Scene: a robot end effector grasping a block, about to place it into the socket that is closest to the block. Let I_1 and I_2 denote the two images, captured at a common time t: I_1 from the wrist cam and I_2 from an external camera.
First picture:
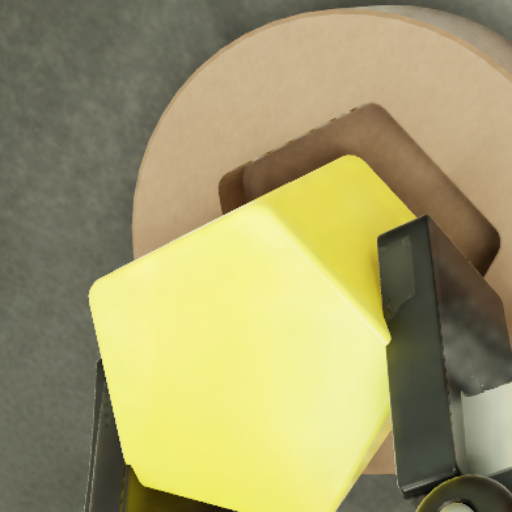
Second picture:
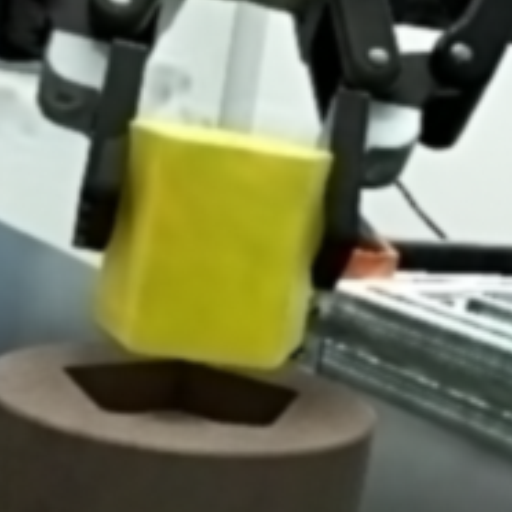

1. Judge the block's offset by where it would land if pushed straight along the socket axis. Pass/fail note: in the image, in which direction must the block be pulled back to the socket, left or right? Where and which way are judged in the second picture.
Left

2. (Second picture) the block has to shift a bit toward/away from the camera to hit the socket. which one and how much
toward, 3.6 mm

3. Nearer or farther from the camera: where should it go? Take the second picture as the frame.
nearer

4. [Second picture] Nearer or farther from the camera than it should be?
farther
